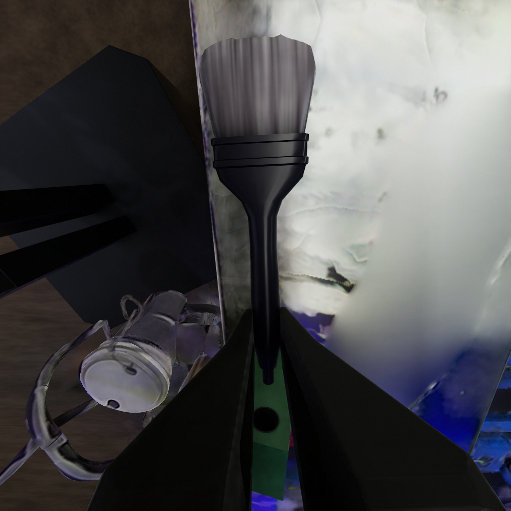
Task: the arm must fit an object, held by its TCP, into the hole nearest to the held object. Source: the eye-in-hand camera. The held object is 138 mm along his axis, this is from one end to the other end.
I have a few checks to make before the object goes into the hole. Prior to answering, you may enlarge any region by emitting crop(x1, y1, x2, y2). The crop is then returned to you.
crop(180, 290, 360, 470)
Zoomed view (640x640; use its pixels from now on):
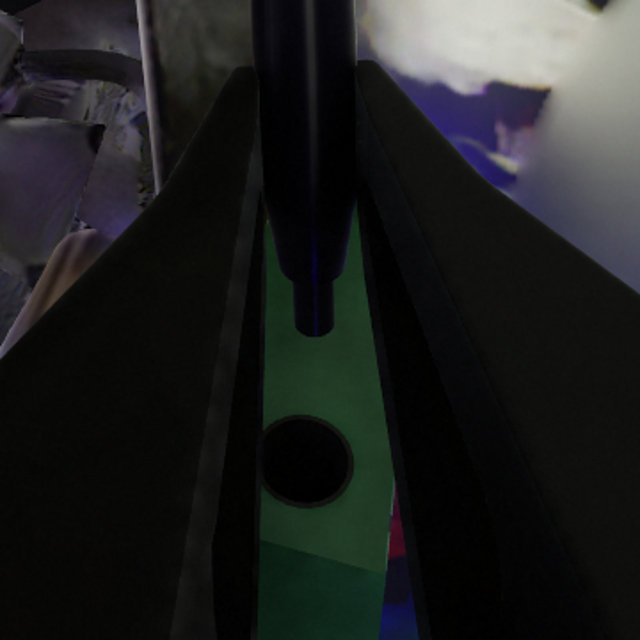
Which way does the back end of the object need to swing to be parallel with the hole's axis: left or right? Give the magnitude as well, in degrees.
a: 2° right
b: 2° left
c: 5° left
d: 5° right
d
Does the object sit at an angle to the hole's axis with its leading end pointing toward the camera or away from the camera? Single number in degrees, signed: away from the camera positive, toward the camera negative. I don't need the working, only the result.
-2
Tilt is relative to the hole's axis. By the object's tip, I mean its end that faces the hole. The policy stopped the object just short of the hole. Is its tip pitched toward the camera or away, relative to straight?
Its tip is pitched toward the camera.
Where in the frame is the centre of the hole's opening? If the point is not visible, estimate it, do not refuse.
(303, 459)
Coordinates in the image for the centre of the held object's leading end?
(314, 321)
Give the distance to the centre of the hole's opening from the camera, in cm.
15.2 cm
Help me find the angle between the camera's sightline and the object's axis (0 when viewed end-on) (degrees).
46°
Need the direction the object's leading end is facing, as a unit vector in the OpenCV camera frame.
[0.05, 0.96, 0.28]
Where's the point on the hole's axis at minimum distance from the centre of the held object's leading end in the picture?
(313, 319)
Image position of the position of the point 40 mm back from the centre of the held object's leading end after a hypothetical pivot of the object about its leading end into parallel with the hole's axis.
(331, 69)
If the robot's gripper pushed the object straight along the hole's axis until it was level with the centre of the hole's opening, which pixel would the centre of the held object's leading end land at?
(304, 460)
